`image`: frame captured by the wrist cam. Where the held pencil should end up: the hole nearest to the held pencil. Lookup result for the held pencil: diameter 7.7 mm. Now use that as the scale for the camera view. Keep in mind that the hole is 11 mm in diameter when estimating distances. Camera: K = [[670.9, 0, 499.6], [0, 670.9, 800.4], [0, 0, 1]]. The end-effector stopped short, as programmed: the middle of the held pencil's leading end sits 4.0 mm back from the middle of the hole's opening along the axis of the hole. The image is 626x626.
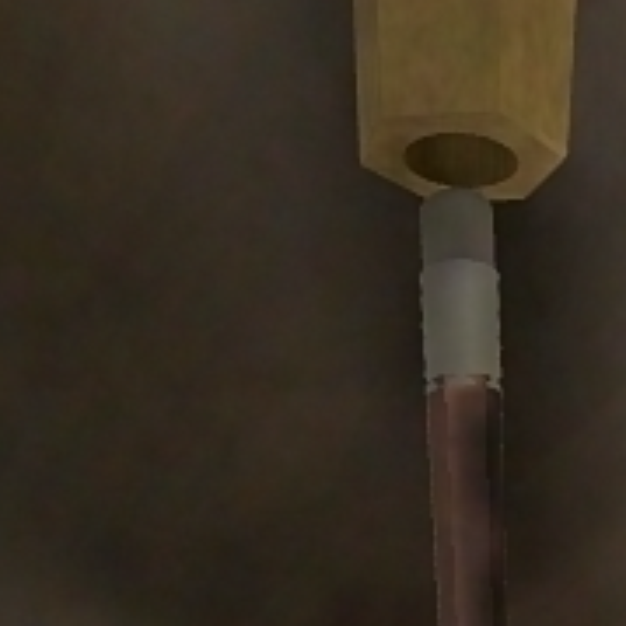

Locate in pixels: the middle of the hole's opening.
x=461, y=162

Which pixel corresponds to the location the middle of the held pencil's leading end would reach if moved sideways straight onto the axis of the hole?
x=461, y=214

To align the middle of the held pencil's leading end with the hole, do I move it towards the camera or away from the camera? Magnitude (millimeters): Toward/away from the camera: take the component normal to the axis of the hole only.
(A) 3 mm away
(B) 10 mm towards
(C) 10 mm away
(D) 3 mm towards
A

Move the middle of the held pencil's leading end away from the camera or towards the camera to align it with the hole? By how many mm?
away, 3 mm

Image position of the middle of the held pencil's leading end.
x=456, y=201

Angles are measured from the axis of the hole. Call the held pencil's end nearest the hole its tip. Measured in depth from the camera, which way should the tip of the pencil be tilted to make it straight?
Toward the camera

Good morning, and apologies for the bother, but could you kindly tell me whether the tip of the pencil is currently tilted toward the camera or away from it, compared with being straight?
Away

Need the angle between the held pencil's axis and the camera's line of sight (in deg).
66°

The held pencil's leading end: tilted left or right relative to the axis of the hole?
left

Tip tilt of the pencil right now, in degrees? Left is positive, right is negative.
+3°

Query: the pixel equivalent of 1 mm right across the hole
10.5

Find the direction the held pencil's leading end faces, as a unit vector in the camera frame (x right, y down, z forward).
[-0.03, -0.95, -0.31]

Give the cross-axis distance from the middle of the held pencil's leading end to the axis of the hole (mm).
3 mm
